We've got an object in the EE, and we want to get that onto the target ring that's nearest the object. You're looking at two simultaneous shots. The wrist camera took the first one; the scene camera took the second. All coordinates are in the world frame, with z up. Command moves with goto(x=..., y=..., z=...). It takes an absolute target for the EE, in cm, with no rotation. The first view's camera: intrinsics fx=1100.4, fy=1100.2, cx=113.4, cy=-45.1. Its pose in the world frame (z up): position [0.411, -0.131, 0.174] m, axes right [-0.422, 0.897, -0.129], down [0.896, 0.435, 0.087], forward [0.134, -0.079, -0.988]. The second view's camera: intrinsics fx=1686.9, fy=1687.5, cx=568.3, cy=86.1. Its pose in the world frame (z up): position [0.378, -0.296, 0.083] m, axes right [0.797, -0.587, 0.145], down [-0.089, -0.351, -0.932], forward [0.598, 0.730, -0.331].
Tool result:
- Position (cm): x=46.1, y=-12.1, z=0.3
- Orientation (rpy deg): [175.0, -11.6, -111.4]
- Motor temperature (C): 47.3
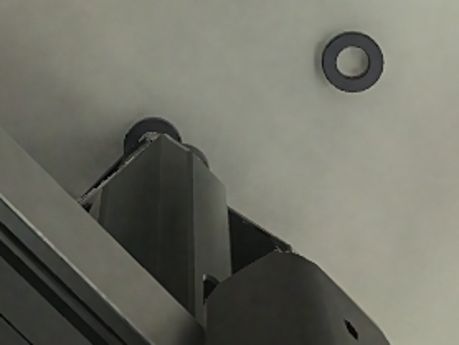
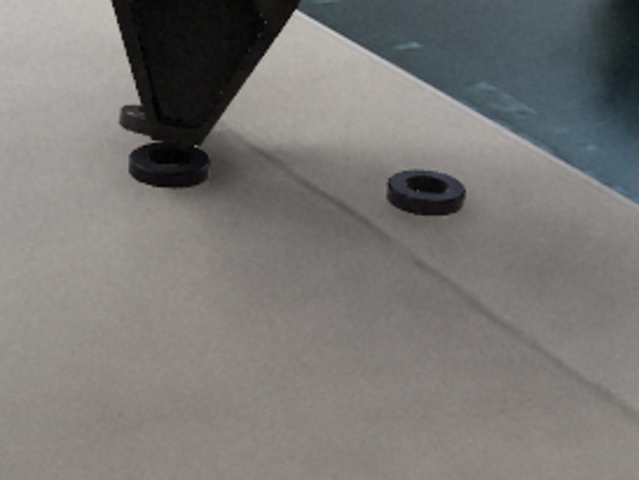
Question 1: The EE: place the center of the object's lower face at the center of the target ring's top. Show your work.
Now at x=46.1, y=-12.1, z=0.3
Move by x=-0.1, y=-0.5, z=-0.1
x: 46.1 - 0.1 = 46.0
y: -12.1 - 0.5 = -12.6
z: 0.3 - 0.1 = 0.2
Answer: goto(x=46.0, y=-12.6, z=0.2)

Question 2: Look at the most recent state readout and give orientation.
[175.0, -11.6, -111.4]
